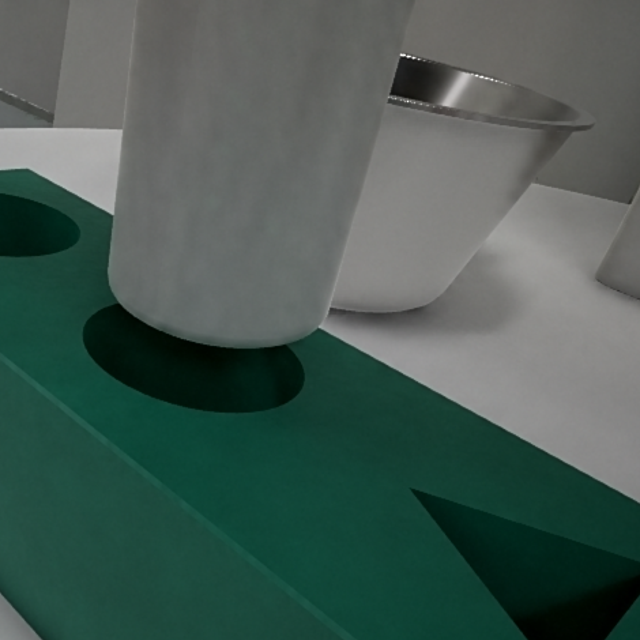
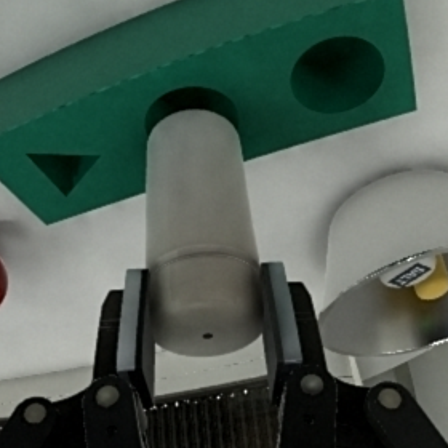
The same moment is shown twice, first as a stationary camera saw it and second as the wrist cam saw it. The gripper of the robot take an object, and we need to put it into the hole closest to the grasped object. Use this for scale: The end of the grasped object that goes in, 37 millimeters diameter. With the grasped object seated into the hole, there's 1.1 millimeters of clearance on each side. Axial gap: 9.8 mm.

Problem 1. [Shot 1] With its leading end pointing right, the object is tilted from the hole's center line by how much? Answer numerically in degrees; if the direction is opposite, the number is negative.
+3

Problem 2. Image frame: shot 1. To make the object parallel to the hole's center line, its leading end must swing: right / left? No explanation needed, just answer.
Left

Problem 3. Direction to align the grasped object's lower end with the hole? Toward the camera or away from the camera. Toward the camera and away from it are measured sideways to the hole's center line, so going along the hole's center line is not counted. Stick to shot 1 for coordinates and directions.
Toward

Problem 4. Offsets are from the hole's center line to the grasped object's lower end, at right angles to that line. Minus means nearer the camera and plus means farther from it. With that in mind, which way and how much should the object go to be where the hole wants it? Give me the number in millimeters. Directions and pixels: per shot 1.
-0.9 mm

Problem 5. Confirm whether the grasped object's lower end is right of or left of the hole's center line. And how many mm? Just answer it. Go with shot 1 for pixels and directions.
Right, 1.4 mm

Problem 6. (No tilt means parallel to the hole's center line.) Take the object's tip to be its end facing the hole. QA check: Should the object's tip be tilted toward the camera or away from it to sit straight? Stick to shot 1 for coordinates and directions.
The tip should be tilted 3° toward the camera.

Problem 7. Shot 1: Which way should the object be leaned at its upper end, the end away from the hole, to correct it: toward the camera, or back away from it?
Back away from it
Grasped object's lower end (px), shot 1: (215, 299)
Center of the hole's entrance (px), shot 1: (193, 349)
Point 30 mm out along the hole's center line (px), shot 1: (235, 180)
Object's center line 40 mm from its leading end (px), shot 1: (264, 44)
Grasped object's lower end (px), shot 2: (193, 143)
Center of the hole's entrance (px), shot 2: (191, 123)
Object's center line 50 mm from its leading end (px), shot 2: (200, 240)
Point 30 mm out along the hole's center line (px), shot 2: (196, 177)
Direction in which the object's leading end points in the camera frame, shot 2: [-0.06, -0.76, 0.65]
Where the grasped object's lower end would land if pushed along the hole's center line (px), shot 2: (191, 126)
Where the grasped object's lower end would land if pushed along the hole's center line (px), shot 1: (202, 349)

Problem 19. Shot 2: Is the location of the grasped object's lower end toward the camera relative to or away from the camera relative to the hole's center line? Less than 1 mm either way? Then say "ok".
Away

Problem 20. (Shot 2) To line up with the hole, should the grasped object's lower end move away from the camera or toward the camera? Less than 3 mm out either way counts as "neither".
neither
